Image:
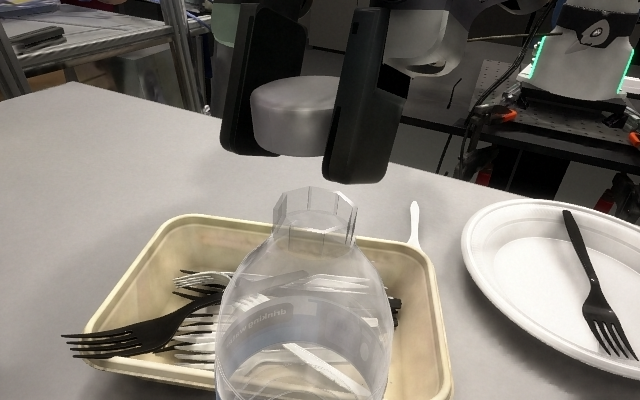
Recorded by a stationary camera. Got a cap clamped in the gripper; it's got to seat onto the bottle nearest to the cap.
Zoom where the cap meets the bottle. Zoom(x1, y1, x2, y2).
zoom(150, 40, 380, 270)
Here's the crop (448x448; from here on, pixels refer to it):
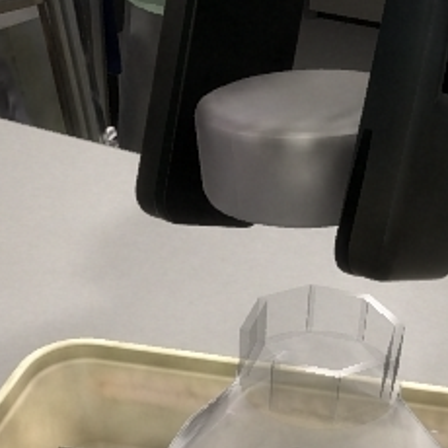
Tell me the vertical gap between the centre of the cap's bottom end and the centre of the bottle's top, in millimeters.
20
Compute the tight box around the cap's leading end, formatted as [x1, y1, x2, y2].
[203, 147, 422, 232]
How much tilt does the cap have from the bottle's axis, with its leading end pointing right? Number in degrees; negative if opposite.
6
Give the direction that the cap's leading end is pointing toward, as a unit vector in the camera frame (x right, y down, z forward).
[0.03, 0.86, 0.52]
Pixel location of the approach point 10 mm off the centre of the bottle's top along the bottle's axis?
(329, 266)
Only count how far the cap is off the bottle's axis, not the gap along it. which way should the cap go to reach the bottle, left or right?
right
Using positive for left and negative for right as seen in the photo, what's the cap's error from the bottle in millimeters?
+3 mm
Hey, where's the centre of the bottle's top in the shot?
(324, 326)
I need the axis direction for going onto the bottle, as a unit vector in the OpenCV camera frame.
[-0.08, 0.84, 0.53]
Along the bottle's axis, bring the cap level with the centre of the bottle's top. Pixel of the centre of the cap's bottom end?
(303, 311)
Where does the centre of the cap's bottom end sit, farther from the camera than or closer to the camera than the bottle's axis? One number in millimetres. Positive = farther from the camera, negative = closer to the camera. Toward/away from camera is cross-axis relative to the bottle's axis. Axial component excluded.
4
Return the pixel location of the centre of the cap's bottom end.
(313, 184)
